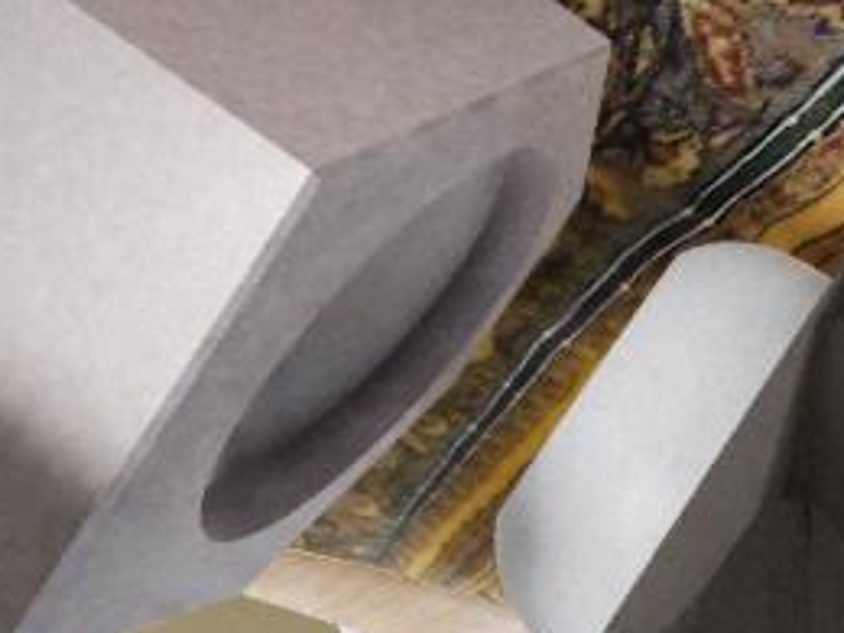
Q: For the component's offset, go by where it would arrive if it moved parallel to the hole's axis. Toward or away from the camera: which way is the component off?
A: Away from the camera

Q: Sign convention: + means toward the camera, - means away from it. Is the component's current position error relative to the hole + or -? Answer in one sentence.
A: The error is -.

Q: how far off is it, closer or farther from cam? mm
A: farther, 3.8 mm

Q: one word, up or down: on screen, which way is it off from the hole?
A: up

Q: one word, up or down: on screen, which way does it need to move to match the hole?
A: down
